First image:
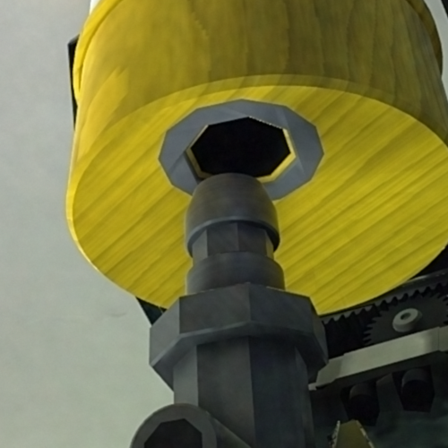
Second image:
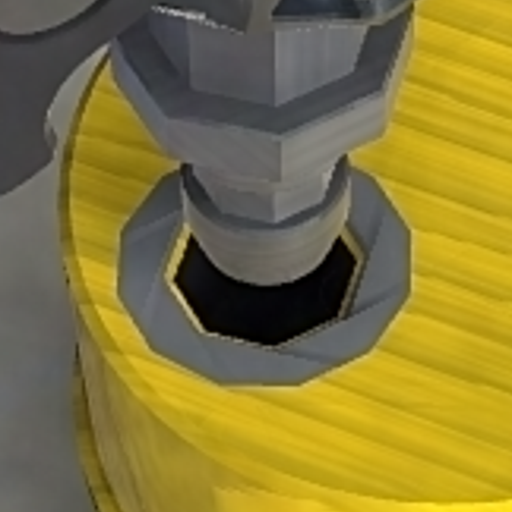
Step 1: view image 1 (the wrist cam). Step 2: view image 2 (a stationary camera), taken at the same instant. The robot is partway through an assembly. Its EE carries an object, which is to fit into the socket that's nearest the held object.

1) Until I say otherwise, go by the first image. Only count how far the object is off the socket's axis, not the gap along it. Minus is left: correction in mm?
1.8 mm
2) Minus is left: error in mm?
-1.8 mm
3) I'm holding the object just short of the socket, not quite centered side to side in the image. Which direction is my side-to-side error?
Leftward.
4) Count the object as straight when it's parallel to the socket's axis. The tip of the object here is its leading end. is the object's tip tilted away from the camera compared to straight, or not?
no
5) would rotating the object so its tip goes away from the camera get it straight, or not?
yes
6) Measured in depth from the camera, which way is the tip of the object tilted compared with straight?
Toward the camera
